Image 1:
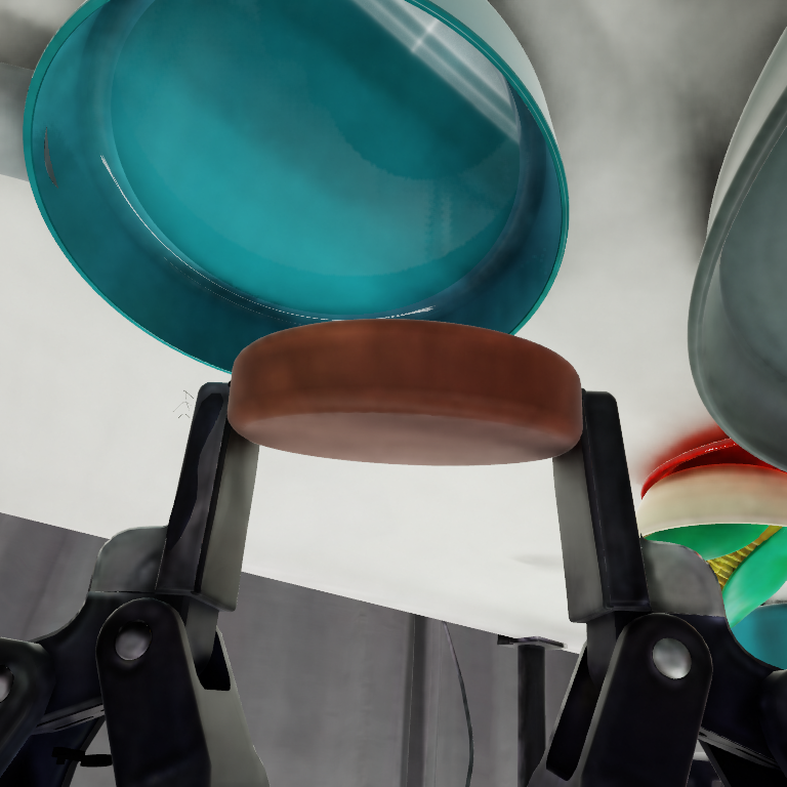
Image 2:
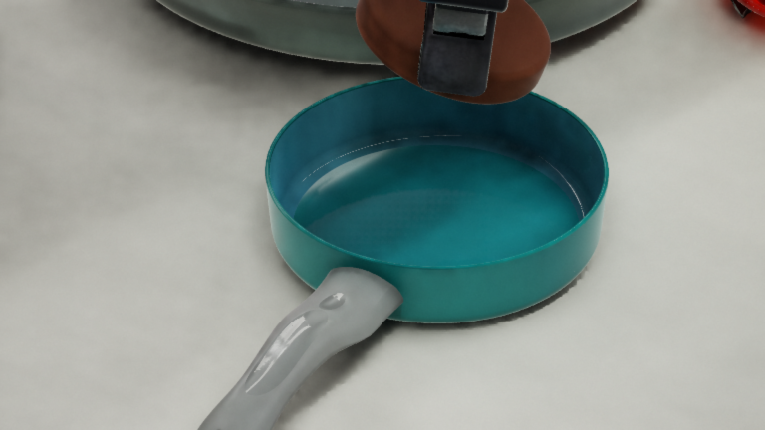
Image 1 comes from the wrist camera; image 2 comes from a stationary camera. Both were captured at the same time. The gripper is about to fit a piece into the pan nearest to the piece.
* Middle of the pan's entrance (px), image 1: x=304, y=253
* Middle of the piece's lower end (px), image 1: x=408, y=375
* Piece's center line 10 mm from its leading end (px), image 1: x=406, y=427
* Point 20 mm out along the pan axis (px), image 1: x=290, y=322
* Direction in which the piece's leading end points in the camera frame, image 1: [0.05, -0.97, 0.24]
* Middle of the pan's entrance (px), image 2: x=436, y=165
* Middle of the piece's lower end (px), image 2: x=446, y=45
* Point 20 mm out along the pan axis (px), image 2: x=437, y=115
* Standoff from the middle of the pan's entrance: 31.6 mm
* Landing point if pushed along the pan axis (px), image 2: x=445, y=125
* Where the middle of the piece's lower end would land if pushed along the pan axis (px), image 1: x=414, y=259

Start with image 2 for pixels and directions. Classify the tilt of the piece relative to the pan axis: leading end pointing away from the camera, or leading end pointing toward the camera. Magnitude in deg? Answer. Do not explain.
Away, 1 deg

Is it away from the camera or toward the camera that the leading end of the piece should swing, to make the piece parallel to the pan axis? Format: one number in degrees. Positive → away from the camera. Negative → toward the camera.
-1

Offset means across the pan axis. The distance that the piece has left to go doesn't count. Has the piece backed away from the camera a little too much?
Yes

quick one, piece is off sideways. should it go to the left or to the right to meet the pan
to the left

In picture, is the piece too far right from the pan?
Yes

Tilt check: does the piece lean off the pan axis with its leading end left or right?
Left
